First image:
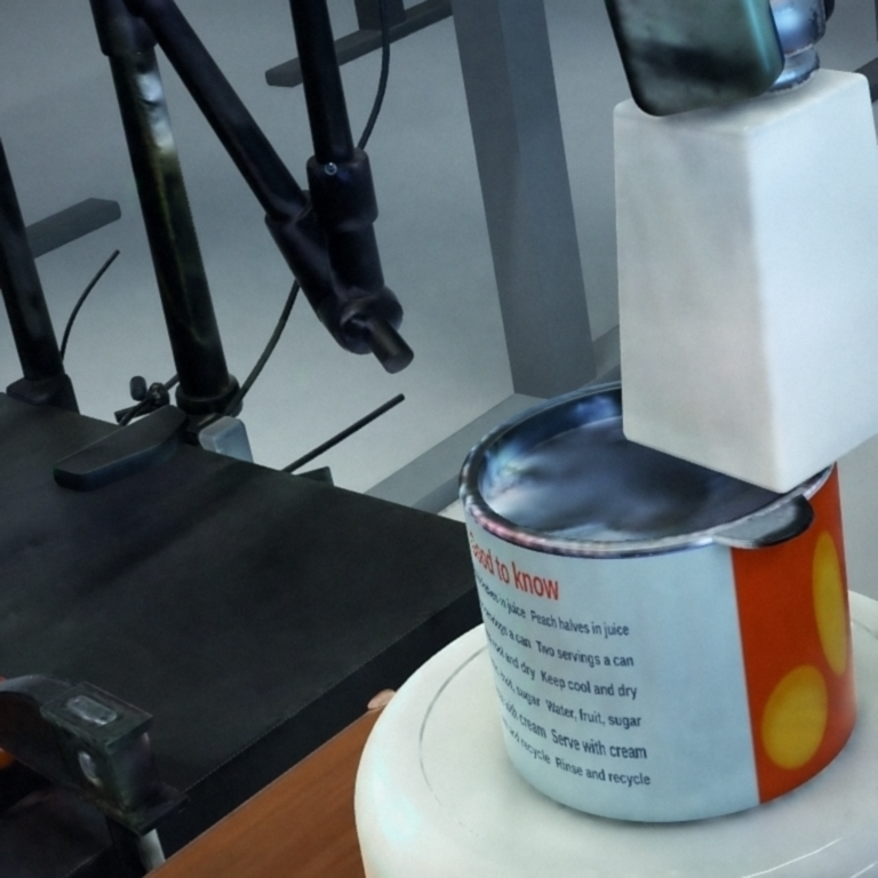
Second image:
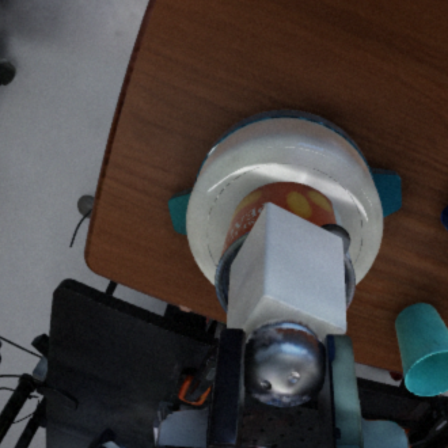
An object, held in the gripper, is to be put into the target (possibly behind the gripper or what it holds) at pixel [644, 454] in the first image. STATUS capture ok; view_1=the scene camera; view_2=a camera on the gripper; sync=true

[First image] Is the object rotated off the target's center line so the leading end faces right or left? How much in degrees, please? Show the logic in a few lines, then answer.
Leading end at (770, 426)
50 mm back along its center line: (749, 137)
If it were straight, that would be at (740, 137)
The difference has a component of 8.2 px right
At about 6.58 px/mm, that's 8.2 / 6.58 = 1.2 mm
Its back end leans asin(1.2 / 50) = 1° that way, so its leading end points left
Answer: Left, 1 deg
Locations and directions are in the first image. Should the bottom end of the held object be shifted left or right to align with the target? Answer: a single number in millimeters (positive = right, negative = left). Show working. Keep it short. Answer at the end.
Leading end at (770, 426), target at (644, 454)
Gap along the axis ≈ 5.9 mm
Pushed straight in, it lands at (773, 457)
Its miss has a component of 127.7 px right
Scale that way ≈ 5.98 px/mm
Offset = 127.7 / 5.98 = 21.4 mm
Answer: -21.4
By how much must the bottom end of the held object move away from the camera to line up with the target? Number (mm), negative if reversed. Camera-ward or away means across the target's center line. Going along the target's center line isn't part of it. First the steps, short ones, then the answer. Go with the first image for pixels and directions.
The first image: leading end at (770, 426), target at (644, 454)
The second image: leading end at (285, 252), target at (285, 288)
Let g be the gap along the axis, d the offset away from the first image's camera, and s the offset to the right in the first image
s ≈ 21.4 mm
In the first image it looks 2.0 mm out along the axis: 0.89 g + 0.45 d - 0.02 s = 2.0
In the second image it looks 0.0 mm across the axis (right is positive): -0.96 d - 0.29 s = 0.0
Solving: g = 6.0 mm, d = -6.5 mm
Answer: 6.5
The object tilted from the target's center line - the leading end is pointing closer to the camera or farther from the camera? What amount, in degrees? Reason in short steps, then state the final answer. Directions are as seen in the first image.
If it were straight, the object would be seen about 64° from end-on
It's seen about 63° from end-on
Its back end leans 64 - 63 = 1° closer to the camera, so its leading end points farther from the camera
Answer: Farther, 1 deg
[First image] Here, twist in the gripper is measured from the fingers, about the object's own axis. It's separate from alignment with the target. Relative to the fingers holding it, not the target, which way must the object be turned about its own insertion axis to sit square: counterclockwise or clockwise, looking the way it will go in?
Counterclockwise
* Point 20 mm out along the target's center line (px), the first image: (630, 348)
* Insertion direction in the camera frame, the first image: [0.16, 0.89, 0.43]
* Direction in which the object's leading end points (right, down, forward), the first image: [0.14, 0.88, 0.44]
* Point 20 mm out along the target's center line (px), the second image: (284, 315)
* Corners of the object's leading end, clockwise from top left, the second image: (267, 199), (343, 237), (301, 299), (229, 266)
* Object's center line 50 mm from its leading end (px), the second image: (285, 327)
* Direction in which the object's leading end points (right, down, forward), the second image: [0.02, -0.32, 0.95]
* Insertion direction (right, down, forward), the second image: [0.03, -0.35, 0.94]
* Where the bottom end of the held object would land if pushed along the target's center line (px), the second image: (285, 245)
